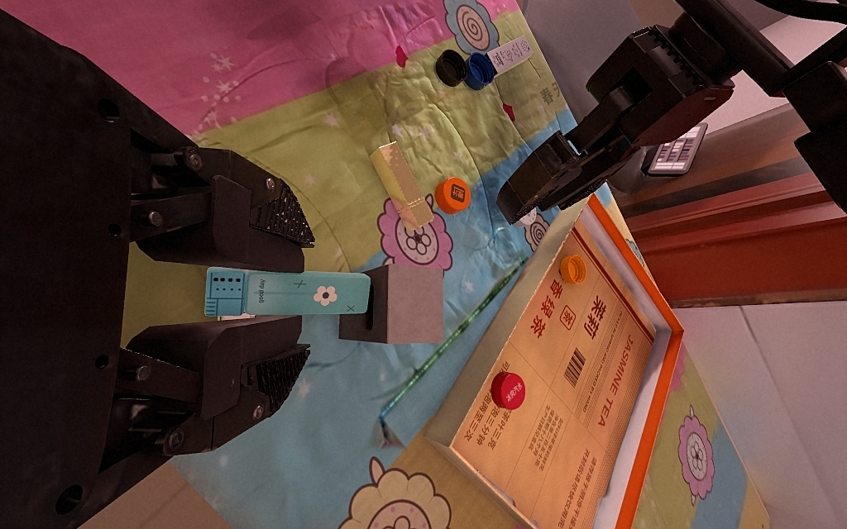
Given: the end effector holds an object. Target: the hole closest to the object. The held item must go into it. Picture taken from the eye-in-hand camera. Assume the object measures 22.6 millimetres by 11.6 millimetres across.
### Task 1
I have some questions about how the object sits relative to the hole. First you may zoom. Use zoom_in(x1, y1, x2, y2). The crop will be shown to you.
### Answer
zoom_in(240, 200, 420, 380)
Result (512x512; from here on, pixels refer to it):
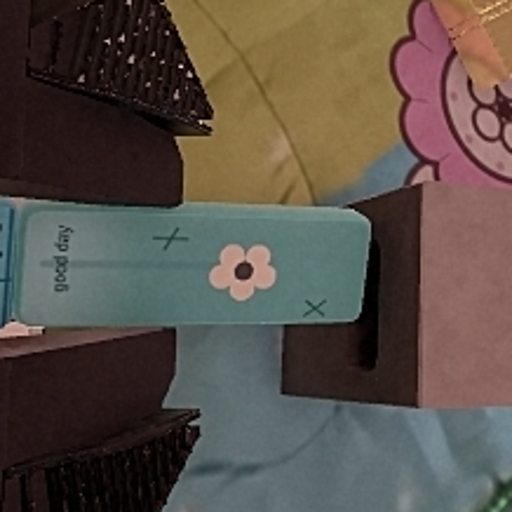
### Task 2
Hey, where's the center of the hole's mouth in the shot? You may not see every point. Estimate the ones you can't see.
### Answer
(361, 305)
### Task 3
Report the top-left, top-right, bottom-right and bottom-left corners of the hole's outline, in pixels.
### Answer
(348, 243), (380, 236), (376, 372), (344, 371)
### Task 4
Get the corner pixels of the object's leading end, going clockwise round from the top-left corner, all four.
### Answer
(357, 208), (376, 220), (363, 323), (345, 307)
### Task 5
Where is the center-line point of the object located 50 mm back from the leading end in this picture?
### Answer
(105, 261)
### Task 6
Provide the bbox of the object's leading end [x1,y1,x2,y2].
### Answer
[345, 208, 376, 323]
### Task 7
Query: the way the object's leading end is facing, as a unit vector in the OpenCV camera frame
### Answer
[0.86, 0.05, 0.51]
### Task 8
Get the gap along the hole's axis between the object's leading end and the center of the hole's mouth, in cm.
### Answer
0.17 cm
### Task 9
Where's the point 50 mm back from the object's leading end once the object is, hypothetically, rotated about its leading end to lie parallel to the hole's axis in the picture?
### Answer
(107, 251)
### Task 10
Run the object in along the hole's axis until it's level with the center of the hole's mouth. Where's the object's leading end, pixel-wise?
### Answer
(367, 265)
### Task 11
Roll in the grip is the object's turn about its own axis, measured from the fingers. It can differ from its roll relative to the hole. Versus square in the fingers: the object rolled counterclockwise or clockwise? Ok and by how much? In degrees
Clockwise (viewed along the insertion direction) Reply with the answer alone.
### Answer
clockwise, 15 deg
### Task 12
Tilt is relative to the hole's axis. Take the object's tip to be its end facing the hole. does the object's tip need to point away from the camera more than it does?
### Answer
yes
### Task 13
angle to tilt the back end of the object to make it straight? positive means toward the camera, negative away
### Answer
+2°
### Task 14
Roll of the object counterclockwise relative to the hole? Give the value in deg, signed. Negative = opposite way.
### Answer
-19
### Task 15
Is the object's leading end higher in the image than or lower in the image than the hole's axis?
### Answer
higher
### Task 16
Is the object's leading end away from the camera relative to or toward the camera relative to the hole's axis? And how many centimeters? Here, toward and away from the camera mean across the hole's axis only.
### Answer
toward, 0.19 cm
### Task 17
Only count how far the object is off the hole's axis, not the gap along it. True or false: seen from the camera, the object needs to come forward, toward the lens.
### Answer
False
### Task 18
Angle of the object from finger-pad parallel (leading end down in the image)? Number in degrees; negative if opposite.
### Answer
0
